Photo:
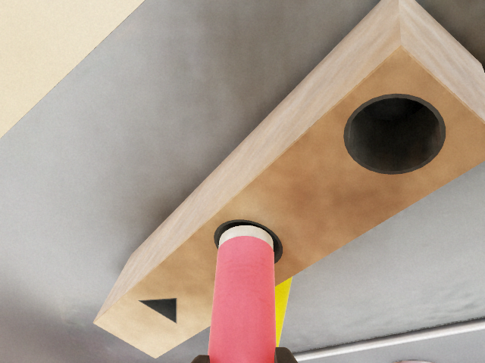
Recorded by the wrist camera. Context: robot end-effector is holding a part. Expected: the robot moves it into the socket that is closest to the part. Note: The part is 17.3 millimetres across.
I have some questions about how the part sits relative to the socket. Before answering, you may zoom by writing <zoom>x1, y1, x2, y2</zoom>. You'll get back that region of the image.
<zoom>110, 123, 350, 363</zoom>
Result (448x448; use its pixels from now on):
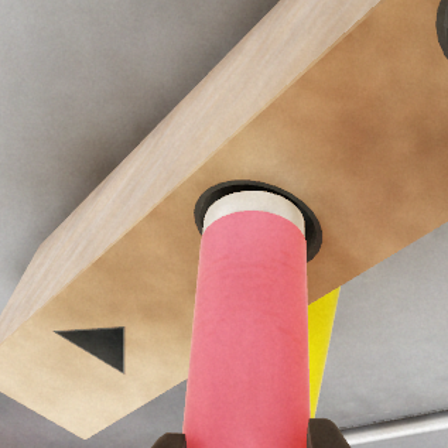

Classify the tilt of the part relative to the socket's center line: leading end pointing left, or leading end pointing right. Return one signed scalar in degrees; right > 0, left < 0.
-11.9

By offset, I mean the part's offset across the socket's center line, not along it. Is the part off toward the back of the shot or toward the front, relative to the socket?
Toward the front

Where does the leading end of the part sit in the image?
(254, 222)

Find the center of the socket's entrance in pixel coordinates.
(257, 227)

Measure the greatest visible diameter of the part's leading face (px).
99 px

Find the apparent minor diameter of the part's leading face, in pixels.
66 px

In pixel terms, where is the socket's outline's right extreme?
(314, 246)

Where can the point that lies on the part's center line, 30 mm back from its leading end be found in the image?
(248, 384)

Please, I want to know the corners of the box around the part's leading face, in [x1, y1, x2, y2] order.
[204, 188, 304, 254]

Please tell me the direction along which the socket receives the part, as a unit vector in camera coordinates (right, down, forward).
[0.24, -0.63, 0.74]

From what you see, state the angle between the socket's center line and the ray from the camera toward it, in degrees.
50.2°

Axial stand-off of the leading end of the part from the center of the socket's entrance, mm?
4.5 mm

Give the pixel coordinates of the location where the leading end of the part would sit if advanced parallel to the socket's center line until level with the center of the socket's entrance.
(260, 203)

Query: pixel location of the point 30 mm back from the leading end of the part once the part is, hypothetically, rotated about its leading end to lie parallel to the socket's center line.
(204, 377)
